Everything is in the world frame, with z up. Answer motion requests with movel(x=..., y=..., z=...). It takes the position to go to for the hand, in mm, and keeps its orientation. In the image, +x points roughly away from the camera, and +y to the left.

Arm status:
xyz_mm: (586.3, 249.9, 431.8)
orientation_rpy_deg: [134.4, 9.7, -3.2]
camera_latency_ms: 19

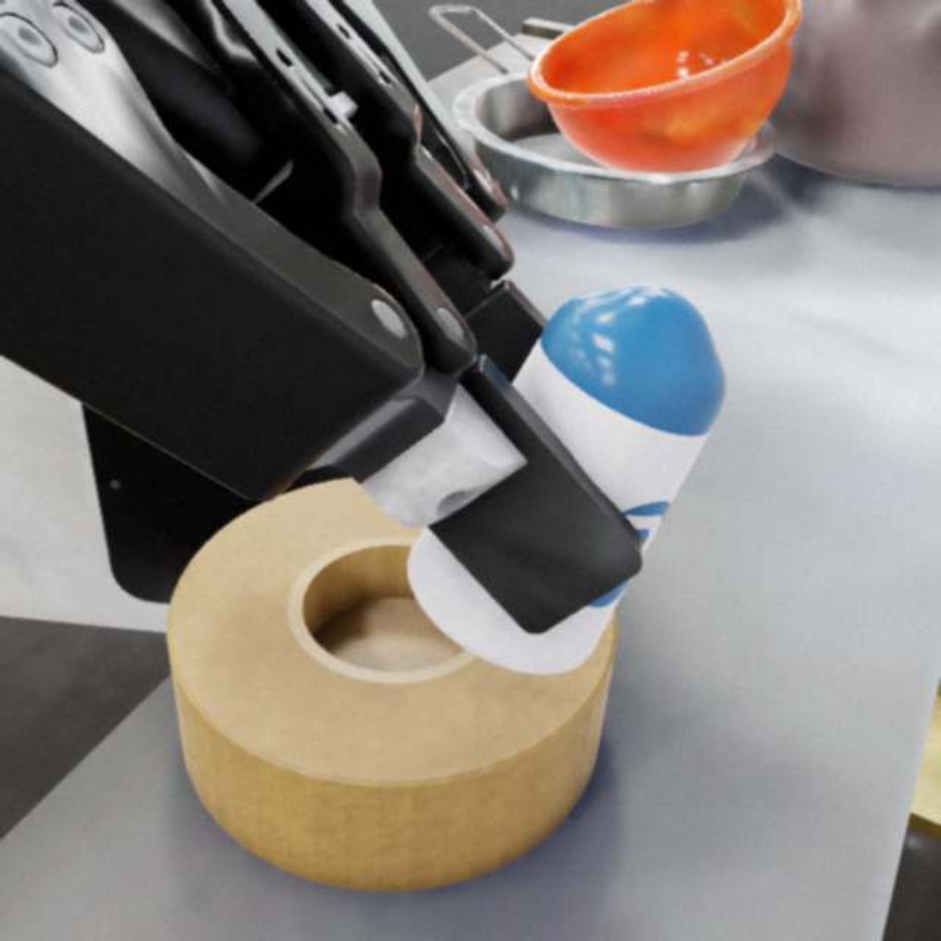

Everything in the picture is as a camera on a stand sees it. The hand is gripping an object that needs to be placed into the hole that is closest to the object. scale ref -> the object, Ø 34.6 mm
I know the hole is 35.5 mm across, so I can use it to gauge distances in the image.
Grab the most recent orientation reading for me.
[134.4, 9.7, -3.2]

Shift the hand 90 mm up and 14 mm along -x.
movel(x=572.3, y=249.9, z=521.8)

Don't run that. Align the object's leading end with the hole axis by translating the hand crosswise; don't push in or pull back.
movel(x=605.3, y=269.8, z=431.8)
